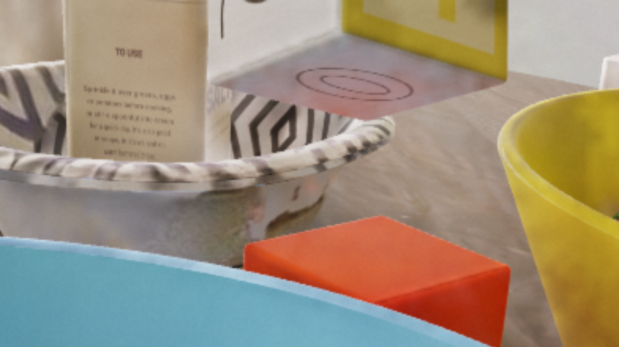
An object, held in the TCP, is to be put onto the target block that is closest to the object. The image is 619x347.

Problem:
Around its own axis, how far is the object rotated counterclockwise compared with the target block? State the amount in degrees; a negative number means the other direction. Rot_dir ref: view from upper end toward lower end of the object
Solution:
-3
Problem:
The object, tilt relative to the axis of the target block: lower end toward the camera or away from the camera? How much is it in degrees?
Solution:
toward, 27 deg
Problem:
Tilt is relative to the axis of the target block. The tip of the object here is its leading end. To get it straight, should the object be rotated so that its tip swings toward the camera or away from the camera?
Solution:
Away from the camera
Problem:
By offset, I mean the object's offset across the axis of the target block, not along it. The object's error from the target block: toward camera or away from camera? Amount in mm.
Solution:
Toward camera, 3 mm.
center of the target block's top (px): (377, 253)
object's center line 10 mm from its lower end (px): (357, 14)
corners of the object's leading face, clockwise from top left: (203, 85), (340, 33), (511, 84), (367, 123)
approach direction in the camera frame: [-0.07, 0.93, 0.37]
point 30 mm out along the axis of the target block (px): (394, 48)
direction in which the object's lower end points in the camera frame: [-0.02, 1.00, -0.09]
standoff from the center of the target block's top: 25 mm
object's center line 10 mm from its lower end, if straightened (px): (361, 10)
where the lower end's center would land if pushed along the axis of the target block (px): (343, 257)
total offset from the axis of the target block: 6 mm
